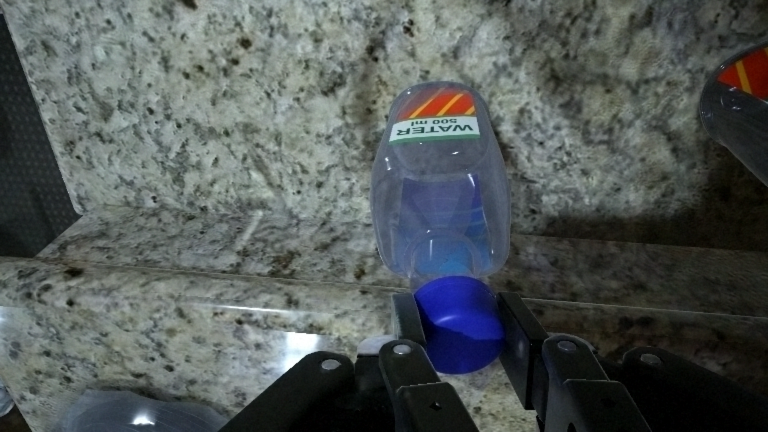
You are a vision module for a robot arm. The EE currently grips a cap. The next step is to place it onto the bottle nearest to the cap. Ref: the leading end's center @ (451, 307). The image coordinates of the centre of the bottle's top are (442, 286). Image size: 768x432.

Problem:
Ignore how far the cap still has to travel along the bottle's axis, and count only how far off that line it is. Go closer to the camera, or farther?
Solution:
Farther.
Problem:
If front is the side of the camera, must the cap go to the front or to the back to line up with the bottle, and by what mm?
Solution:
To the back, 2.8 mm.
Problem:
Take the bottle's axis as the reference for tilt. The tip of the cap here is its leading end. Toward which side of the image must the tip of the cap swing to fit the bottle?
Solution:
Right
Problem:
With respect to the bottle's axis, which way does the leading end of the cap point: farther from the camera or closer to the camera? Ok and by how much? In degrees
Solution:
Closer, 3°
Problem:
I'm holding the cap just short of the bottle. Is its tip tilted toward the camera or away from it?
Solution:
Toward the camera.
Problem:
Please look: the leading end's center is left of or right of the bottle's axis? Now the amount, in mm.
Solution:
Right, 3.2 mm
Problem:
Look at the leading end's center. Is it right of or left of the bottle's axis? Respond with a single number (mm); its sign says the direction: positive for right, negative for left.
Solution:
3.2
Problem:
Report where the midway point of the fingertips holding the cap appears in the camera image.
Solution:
(452, 318)
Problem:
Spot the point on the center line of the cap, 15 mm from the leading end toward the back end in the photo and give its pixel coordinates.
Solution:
(458, 341)
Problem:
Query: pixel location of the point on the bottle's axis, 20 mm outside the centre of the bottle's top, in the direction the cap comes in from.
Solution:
(443, 323)
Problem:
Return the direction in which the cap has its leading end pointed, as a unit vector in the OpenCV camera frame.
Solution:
[-0.03, -0.56, 0.83]
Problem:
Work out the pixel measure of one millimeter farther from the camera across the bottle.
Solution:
2.0
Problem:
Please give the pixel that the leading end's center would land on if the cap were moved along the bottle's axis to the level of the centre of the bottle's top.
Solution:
(451, 280)
